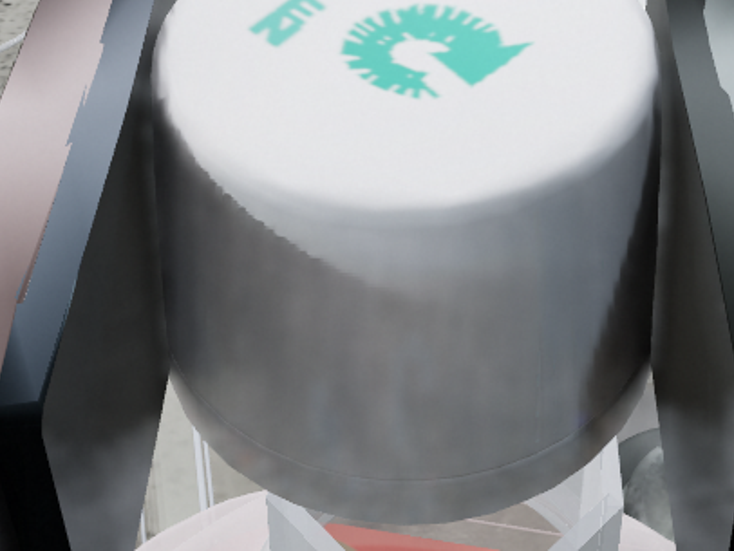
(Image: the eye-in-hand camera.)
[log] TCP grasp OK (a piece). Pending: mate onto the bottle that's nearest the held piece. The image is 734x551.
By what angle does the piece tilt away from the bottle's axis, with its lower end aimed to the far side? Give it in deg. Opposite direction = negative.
0

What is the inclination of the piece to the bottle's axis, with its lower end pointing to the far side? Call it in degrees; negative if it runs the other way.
0

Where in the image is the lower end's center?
(410, 307)

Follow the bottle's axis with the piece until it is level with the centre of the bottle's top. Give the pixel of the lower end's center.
(409, 463)

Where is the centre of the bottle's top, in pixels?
(445, 438)

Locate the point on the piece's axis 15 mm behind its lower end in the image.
(407, 137)

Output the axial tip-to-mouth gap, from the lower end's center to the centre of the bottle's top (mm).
16.3 mm

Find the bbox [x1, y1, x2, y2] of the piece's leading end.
[165, 141, 655, 528]

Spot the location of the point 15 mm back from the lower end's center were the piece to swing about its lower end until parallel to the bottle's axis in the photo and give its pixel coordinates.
(411, 138)

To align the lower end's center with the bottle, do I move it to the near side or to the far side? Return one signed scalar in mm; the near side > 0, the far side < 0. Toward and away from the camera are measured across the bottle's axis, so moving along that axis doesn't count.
-2.1

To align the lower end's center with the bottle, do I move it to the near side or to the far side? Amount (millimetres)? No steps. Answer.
Far side, 2.1 mm
